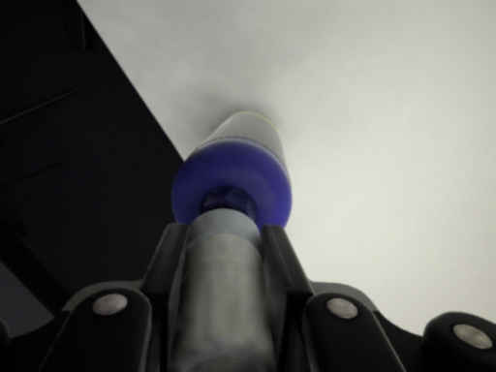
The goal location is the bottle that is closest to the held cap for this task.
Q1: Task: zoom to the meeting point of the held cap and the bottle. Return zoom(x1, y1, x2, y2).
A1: zoom(140, 140, 370, 370)
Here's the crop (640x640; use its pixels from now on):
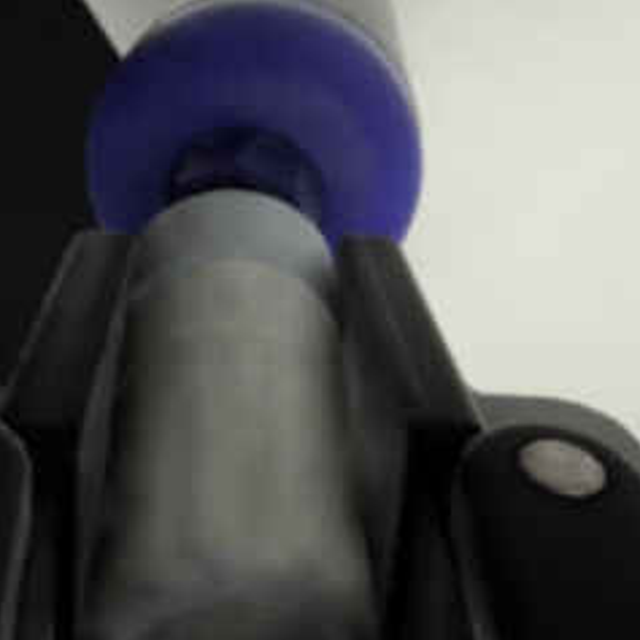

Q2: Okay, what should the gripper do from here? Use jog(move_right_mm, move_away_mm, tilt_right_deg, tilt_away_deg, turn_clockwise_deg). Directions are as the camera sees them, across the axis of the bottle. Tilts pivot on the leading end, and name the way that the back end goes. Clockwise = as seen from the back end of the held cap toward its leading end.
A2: jog(-1.3, -3.5, -7, 3, 0)

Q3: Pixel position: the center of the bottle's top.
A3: [231, 241]

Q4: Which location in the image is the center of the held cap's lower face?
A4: [230, 287]

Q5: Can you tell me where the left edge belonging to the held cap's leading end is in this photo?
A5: [123, 264]

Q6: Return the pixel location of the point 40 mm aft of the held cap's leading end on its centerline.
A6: [229, 554]

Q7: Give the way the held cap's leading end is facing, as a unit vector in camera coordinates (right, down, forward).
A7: [-0.08, -0.31, 0.95]

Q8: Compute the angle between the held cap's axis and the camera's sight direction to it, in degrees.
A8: 29°

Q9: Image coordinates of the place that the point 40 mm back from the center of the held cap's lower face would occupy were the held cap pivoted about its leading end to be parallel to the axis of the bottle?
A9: [154, 561]

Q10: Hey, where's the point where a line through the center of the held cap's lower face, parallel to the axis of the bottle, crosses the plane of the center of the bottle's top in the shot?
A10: [235, 269]
